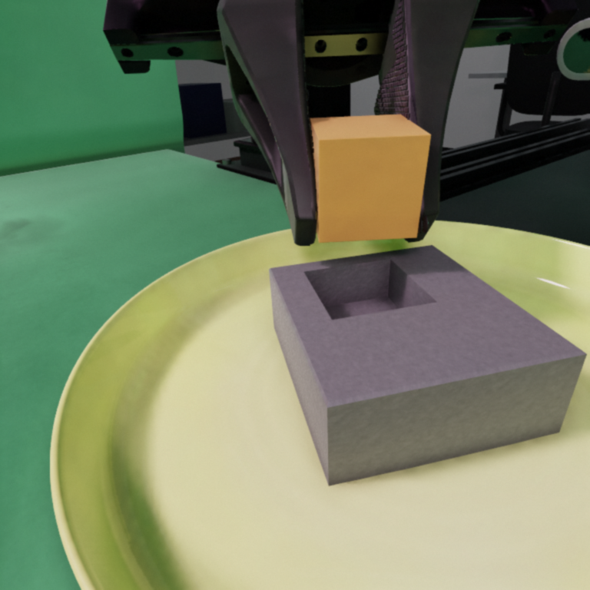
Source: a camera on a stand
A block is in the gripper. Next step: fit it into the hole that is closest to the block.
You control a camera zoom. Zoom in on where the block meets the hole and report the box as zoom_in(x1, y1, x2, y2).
zoom_in(260, 60, 580, 380)
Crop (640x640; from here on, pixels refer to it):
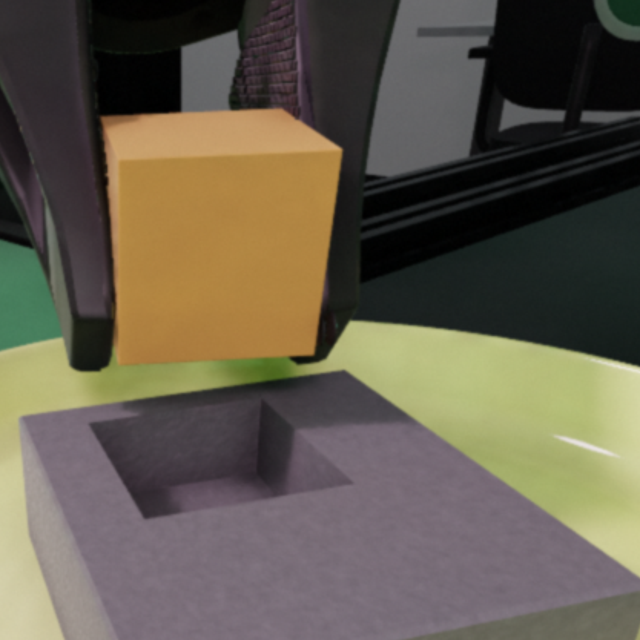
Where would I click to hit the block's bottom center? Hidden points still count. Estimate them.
(198, 321)
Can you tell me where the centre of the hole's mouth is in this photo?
(210, 450)
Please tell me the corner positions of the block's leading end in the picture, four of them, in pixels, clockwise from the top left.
(101, 292), (264, 284), (314, 355), (118, 366)
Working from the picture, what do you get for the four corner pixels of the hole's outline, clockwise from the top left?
(87, 423), (261, 397), (354, 483), (144, 519)
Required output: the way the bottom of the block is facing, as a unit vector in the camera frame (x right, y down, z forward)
[0.03, 0.84, 0.54]
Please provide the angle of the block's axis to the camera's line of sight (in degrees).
67
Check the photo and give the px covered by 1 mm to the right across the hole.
6.6
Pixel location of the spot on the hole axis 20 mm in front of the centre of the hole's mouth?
(214, 325)
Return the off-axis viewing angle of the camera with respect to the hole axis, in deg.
62
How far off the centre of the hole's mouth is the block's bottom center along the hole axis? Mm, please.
14 mm
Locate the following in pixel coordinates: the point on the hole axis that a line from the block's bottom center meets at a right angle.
(213, 363)
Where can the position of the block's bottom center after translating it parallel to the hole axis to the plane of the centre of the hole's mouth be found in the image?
(196, 400)
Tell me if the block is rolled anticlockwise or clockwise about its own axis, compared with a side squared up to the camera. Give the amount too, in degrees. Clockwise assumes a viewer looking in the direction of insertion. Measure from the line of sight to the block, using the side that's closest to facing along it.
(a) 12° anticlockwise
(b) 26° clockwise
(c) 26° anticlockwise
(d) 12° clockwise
a
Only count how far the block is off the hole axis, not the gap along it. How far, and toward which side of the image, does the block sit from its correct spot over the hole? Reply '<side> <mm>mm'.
left 2mm
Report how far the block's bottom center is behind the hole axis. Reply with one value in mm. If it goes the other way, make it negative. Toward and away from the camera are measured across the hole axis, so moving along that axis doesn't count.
19
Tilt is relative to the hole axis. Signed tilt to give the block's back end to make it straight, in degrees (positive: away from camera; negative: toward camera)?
+4°
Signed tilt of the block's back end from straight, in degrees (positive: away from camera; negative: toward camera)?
-4°
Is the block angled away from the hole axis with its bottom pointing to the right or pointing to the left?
Left
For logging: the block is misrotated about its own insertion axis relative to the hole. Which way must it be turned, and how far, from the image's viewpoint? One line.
counterclockwise 10 degrees
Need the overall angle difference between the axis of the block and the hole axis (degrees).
4
